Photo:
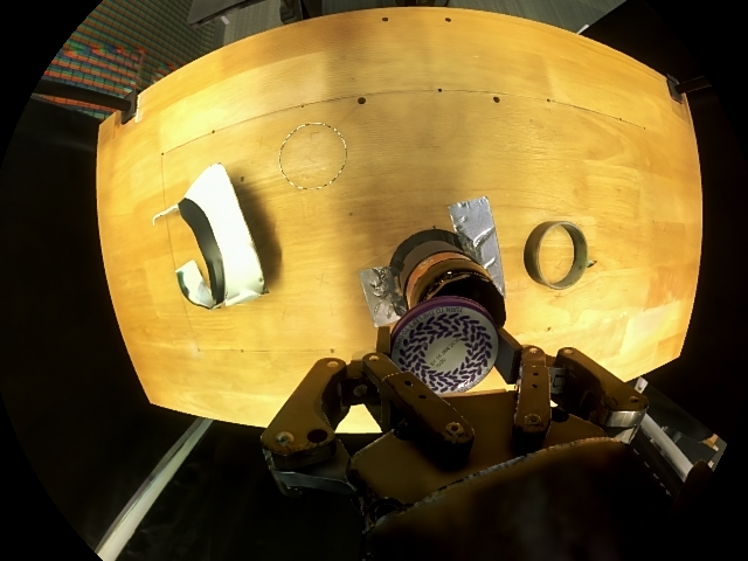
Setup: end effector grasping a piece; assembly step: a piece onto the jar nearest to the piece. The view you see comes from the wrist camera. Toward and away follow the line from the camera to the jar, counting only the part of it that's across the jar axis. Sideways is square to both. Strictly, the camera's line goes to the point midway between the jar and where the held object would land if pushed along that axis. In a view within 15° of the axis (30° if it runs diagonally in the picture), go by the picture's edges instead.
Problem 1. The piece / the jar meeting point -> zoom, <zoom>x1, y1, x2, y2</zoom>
<zoom>300, 160, 570, 430</zoom>
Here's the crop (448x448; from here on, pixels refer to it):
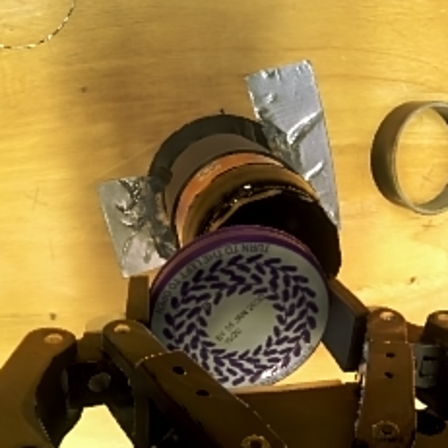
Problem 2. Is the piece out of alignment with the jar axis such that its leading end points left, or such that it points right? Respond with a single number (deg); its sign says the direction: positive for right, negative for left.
2
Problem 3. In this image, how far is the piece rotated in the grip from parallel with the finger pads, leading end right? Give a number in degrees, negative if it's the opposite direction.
0
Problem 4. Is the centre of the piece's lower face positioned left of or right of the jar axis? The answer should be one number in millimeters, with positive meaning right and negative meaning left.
-20
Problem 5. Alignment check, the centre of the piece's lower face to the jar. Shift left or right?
Right
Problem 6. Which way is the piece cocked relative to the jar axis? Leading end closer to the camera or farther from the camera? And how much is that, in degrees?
4° closer
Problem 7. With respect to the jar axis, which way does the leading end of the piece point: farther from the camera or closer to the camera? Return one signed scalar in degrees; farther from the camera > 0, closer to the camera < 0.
-4
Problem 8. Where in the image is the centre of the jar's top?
[274, 266]
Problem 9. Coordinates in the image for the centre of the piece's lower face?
[237, 311]
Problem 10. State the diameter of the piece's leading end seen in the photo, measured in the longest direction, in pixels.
184
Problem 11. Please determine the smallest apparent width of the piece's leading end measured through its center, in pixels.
152
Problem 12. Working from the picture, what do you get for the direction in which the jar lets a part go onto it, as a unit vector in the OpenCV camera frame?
[0.06, -0.24, 0.97]
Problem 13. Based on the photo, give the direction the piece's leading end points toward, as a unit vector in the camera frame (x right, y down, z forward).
[0.05, -0.31, 0.95]
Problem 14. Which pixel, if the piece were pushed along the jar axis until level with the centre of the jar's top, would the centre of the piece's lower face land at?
[227, 285]
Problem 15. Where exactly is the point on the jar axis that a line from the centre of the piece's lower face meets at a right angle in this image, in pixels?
[290, 290]
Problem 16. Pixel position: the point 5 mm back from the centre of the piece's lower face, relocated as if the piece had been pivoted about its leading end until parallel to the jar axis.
[240, 318]
